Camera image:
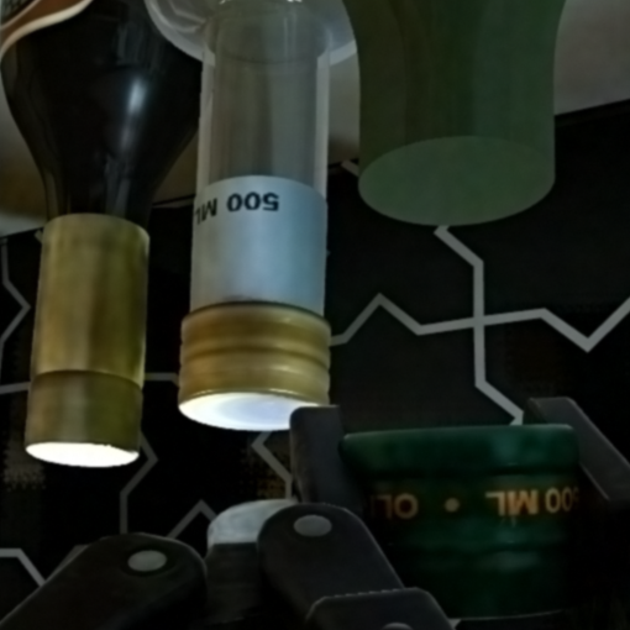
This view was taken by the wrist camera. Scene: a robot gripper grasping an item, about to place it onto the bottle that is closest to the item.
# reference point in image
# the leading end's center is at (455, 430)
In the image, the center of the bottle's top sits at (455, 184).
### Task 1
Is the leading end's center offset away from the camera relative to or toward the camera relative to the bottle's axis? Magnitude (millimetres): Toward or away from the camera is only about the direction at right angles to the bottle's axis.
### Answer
away, 7.7 mm
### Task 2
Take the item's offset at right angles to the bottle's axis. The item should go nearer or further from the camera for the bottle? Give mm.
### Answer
Nearer, 7.7 mm.
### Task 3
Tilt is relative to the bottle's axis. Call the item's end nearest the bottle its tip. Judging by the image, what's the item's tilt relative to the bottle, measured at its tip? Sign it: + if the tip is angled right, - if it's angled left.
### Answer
-2°
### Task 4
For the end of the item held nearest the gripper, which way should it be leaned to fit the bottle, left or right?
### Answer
left
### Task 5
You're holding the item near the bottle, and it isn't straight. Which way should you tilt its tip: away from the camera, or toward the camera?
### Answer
away
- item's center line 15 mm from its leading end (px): (459, 543)
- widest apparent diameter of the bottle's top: 198 px
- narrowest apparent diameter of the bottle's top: 89 px
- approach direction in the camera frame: [0.04, -0.98, 0.19]
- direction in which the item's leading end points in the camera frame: [-0.04, -1.00, -0.02]
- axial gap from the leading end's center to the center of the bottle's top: 31.2 mm
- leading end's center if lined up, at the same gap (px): (454, 414)
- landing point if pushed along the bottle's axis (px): (455, 210)
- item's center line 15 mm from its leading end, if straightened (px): (455, 542)
